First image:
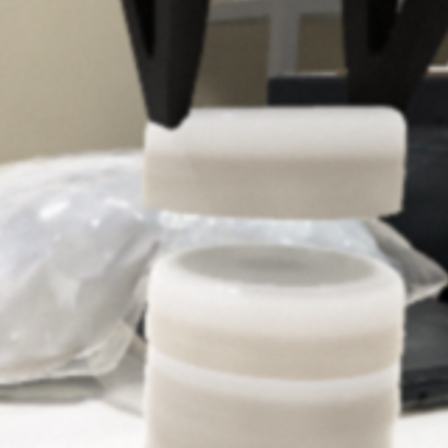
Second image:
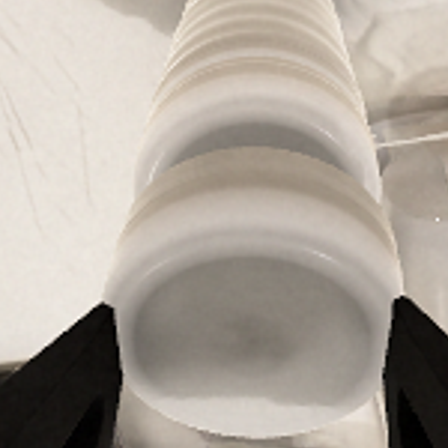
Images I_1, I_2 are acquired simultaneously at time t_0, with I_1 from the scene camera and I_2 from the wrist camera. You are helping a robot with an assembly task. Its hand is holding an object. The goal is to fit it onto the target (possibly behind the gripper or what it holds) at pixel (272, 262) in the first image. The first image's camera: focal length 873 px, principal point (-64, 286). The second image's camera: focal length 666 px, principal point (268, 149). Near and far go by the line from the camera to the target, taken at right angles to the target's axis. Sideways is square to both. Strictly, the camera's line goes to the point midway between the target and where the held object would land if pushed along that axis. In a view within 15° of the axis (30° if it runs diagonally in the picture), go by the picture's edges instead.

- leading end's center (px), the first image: (264, 204)
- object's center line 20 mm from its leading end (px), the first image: (271, 112)
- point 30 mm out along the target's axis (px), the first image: (281, 124)
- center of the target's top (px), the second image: (256, 209)
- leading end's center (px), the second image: (256, 265)
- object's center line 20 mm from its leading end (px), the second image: (252, 345)
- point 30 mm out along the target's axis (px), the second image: (254, 311)
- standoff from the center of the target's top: 12 mm
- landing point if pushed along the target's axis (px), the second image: (257, 227)
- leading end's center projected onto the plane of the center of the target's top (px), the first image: (261, 258)
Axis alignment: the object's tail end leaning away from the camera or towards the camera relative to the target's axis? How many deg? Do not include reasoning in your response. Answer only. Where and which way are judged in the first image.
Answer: away, 3°
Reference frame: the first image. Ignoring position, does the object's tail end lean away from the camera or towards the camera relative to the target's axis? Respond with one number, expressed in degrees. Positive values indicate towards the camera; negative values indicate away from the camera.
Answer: -3
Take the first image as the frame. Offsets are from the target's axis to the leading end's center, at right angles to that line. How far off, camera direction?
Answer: 4 mm too far from the camera.
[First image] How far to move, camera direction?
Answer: 4 mm toward the camera.
